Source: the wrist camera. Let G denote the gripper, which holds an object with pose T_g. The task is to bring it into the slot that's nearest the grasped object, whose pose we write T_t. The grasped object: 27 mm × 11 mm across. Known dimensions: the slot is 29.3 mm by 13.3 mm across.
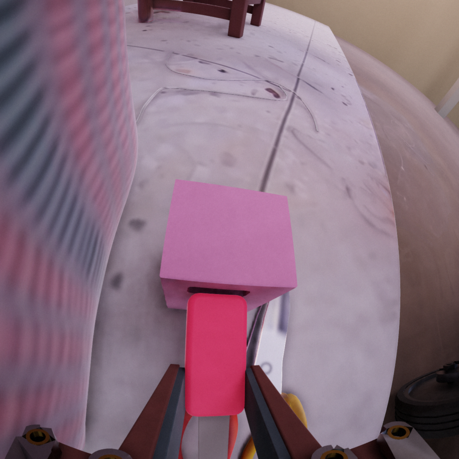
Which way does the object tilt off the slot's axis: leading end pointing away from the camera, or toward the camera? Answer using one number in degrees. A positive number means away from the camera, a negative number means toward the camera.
-6.2
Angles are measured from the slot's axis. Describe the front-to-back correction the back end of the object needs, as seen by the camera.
Leaning toward the camera
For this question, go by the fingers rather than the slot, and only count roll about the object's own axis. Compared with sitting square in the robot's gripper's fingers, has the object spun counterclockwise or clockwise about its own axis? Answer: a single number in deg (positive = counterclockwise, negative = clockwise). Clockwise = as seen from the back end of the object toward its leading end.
-8.7
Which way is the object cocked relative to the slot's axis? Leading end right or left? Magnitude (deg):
0.0 degrees
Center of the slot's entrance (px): (218, 292)
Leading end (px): (217, 294)
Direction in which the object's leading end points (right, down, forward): [0.02, -0.92, 0.38]
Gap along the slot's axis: 1.8 mm
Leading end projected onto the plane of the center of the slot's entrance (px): (217, 291)
